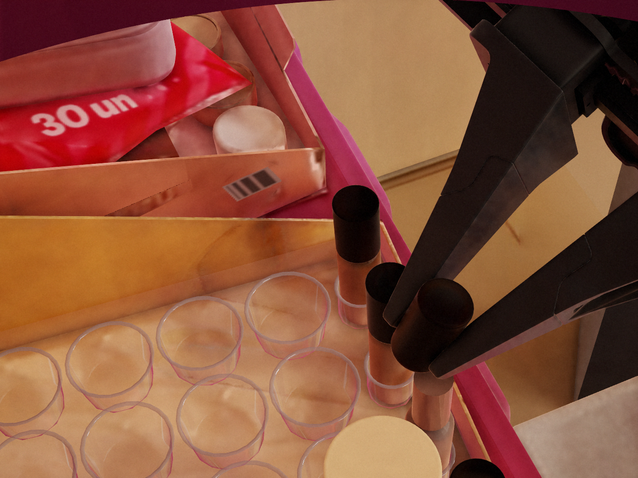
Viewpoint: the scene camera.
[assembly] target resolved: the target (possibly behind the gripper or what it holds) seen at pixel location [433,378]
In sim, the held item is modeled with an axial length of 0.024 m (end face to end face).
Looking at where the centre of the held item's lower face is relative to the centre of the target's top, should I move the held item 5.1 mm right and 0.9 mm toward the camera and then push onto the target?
No. Tilt the held item's rear end 16 degrees left, pivoting on its bottom. Then make that move, and guide it straight on.
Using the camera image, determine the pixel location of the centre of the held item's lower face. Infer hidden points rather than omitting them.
[416, 349]
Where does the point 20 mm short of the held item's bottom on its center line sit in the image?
[441, 310]
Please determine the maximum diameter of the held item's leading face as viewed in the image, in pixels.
56 px
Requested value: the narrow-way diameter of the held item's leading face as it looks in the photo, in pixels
46 px
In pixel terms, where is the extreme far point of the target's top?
[434, 361]
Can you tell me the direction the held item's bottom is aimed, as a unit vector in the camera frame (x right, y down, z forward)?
[-0.23, 0.56, 0.79]
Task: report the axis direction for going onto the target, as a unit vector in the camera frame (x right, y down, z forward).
[0.05, 0.61, 0.79]
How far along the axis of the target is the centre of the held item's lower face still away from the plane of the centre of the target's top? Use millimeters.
13.2 mm
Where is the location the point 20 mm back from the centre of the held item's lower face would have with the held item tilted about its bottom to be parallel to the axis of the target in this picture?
[418, 307]
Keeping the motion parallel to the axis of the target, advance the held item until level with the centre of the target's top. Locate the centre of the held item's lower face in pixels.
[415, 374]
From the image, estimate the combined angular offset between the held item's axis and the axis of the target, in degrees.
16 degrees
